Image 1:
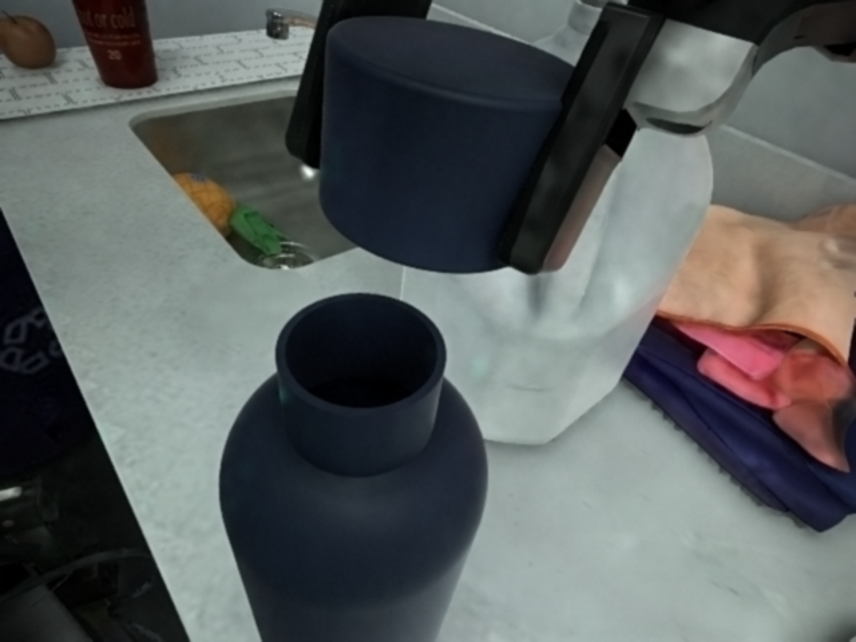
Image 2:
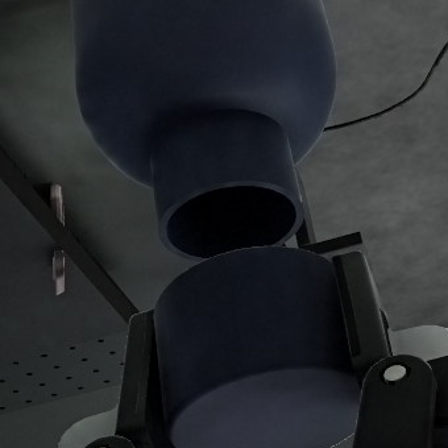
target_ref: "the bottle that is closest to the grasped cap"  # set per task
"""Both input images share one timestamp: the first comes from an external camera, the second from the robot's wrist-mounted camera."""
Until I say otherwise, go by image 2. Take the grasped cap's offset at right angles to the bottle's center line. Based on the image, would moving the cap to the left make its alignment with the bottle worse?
No
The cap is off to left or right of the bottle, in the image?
Right
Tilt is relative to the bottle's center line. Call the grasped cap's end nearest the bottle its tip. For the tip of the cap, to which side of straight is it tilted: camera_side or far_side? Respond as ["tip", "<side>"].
["tip", "far_side"]
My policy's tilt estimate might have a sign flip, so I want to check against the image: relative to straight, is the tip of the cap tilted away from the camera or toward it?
The tip is tilted away from the camera.
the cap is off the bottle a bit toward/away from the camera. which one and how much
toward, 14 mm
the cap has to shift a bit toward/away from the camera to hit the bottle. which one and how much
away, 14 mm
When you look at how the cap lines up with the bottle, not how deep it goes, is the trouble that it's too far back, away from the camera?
No
